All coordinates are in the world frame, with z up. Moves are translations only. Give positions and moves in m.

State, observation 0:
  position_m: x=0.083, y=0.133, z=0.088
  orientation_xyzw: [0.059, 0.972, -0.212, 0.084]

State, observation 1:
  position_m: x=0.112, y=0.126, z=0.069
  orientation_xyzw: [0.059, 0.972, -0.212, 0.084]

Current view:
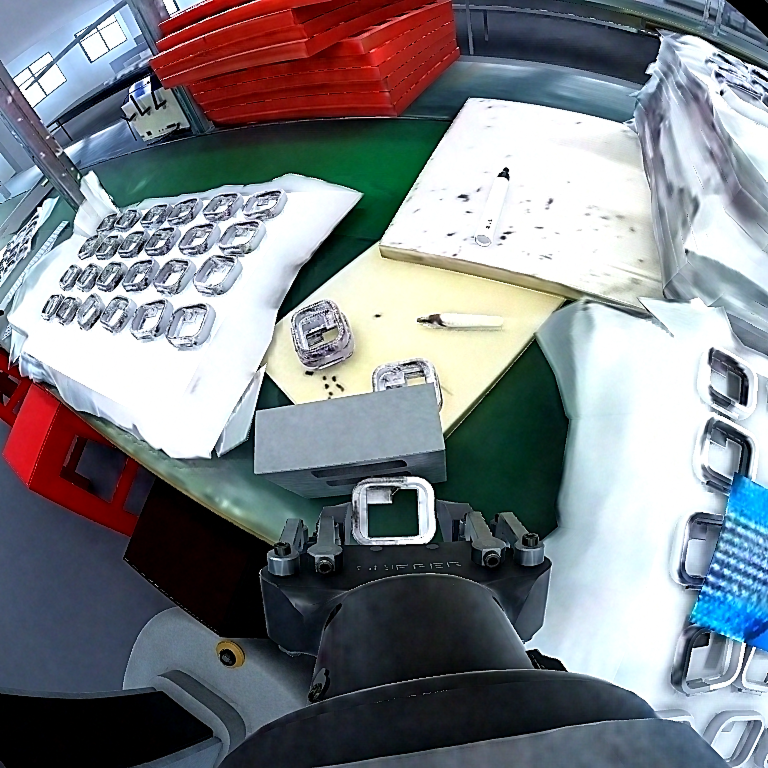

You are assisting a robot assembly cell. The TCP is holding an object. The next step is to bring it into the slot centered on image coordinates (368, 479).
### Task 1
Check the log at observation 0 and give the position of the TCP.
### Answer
x=0.083, y=0.133, z=0.088
